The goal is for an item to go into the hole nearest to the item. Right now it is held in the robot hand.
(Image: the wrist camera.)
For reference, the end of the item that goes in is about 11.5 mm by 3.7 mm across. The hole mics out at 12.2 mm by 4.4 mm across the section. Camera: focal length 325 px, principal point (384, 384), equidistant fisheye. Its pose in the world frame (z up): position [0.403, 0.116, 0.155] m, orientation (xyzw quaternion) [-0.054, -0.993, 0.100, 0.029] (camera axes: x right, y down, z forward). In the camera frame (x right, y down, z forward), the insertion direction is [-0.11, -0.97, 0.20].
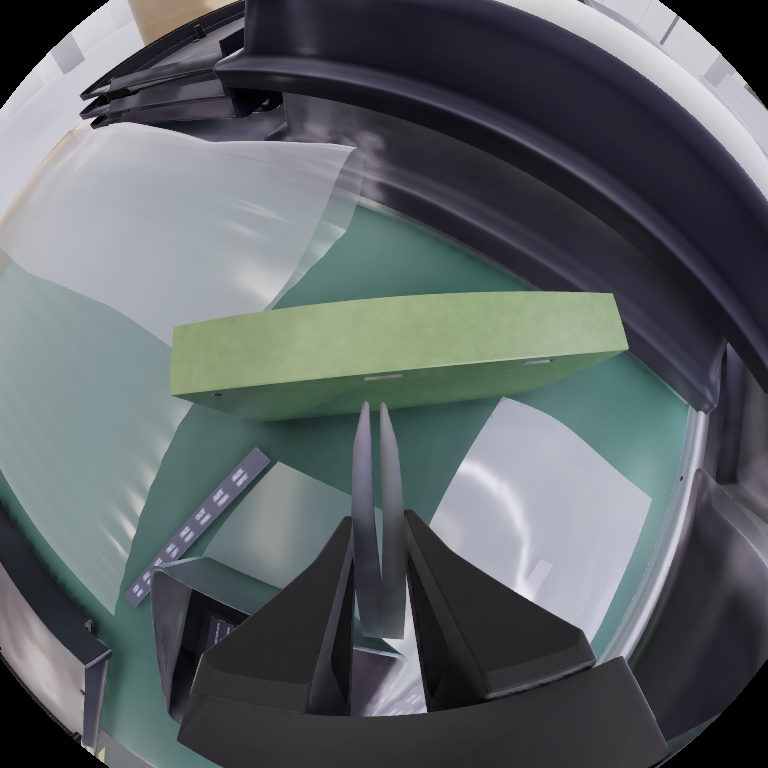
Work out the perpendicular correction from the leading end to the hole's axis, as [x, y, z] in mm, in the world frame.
[-3.9, 0.0, 0.0]
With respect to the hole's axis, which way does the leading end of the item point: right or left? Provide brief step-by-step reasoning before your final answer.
Leading end at (373, 400)
50 mm back along its center line: (379, 540)
If it were straight, that would be at (392, 556)
The difference has a component of 12.5 px left
At about 3.01 px/mm, that's 12.5 / 3.01 = 4.2 mm
Its back end leans asin(4.2 / 50) = 5° that way, so its leading end points right
Answer: Right
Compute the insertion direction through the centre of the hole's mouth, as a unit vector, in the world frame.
[0.00, -1.00, 0.00]
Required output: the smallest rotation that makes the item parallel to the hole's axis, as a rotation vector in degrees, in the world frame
[16, 0, 4]
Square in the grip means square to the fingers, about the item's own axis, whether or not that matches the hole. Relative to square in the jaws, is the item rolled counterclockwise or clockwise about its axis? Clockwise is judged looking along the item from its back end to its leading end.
Counterclockwise
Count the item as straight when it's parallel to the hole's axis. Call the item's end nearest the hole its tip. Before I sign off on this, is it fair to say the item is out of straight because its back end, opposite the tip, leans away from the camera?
Yes
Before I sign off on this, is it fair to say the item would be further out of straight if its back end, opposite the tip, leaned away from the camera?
Yes
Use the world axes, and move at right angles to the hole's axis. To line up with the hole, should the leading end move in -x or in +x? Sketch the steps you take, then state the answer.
Move right ≈ 3.9 mm, along [-1.00, 0.00, 0.05]
Move away from the camera ≈ 0.2 mm, along [-0.05, 0.00, -1.00]
x: 3.9 × -1.0 + 0.2 × -0.05 = -3.9 mm
Answer: -x
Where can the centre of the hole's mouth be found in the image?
(383, 377)
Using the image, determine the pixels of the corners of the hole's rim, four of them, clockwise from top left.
(364, 377), (403, 373), (402, 376), (364, 380)
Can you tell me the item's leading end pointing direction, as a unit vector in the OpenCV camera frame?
[-0.03, -1.00, -0.08]
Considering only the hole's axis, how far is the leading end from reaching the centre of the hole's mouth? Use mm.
7.1 mm
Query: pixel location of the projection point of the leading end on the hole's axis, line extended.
(386, 399)
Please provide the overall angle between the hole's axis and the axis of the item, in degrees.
17°
